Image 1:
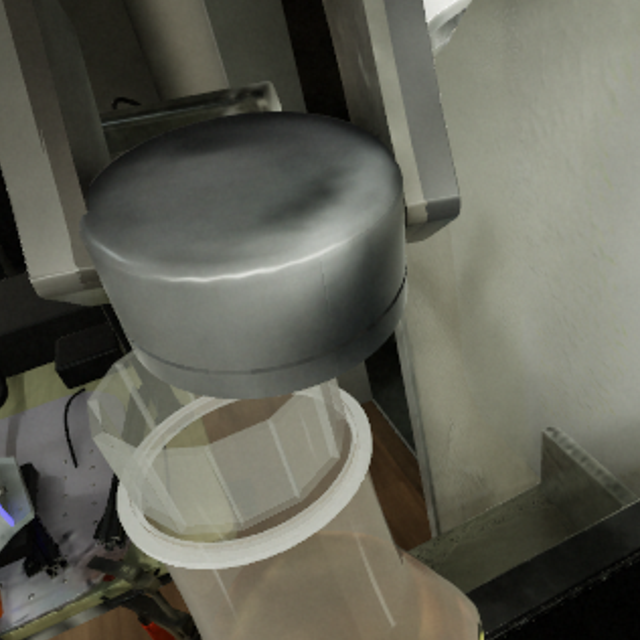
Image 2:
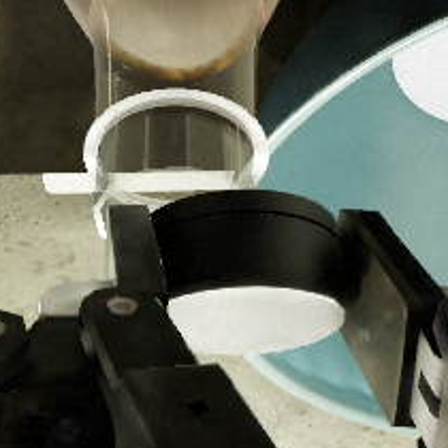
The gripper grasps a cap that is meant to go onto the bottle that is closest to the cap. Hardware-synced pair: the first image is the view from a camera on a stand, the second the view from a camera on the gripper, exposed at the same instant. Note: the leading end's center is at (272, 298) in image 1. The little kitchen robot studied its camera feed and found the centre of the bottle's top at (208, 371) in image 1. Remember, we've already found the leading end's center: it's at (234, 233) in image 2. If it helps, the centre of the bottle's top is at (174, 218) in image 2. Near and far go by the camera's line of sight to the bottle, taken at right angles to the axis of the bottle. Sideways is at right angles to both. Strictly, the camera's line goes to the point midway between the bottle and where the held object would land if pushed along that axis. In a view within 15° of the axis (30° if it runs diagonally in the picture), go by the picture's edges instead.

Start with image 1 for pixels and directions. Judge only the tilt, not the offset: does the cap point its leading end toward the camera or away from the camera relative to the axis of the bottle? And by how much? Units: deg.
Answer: 10.8 deg away

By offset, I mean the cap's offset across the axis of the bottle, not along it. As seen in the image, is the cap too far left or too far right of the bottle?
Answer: Too far right

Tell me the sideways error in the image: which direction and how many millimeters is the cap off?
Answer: Right, 11.5 mm

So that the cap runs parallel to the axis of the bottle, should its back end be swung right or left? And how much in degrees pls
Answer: 3.3 deg left

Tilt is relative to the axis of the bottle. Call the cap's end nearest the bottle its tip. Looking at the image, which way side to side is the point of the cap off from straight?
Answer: Left

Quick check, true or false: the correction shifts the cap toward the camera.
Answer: True
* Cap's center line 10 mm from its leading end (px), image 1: (258, 236)
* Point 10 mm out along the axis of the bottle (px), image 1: (181, 308)
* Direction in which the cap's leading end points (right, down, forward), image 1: [0.01, 0.67, 0.74]
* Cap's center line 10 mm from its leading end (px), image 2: (239, 282)
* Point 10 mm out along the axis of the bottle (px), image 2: (174, 260)
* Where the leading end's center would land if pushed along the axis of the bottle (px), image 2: (232, 209)
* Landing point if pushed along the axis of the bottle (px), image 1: (283, 333)

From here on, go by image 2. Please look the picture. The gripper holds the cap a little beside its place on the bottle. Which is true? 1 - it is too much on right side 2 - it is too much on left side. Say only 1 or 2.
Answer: 1

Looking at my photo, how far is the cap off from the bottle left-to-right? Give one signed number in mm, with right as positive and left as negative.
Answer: +11.6 mm
